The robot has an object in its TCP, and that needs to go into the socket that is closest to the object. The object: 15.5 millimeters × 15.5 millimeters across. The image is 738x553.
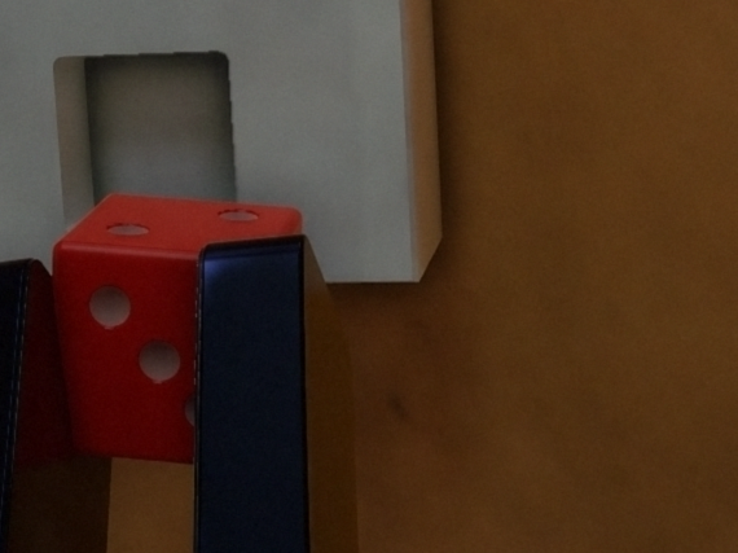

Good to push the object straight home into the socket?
No. Swing the object's rear end 3° left and 3° up in the image, pivoting on its leading end. Roll it 6° counterclockwise, as seen from its rear end. Move the object 12.8 mm left and 7.0 mm up in the image. Then guide it straight in.
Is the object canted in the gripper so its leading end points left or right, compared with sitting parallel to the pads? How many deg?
Right, 1°
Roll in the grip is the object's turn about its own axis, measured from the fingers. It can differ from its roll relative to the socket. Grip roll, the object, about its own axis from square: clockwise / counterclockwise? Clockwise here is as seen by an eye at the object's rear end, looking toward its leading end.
Clockwise
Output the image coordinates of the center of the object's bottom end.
(201, 295)
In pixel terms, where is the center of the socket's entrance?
(145, 143)
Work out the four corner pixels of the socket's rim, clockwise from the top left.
(52, 56), (228, 50), (238, 231), (65, 234)
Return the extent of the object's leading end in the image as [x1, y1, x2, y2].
[101, 190, 304, 398]
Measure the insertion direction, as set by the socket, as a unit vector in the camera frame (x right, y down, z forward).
[0.18, -0.13, 0.98]
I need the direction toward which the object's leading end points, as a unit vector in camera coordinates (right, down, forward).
[0.13, -0.18, 0.98]
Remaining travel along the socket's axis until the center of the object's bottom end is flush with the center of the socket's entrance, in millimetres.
29.1 mm
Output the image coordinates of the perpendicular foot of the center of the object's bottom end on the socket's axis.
(42, 200)
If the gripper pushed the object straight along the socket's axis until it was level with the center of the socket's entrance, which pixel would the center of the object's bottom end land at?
(277, 221)
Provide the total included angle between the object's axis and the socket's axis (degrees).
4°
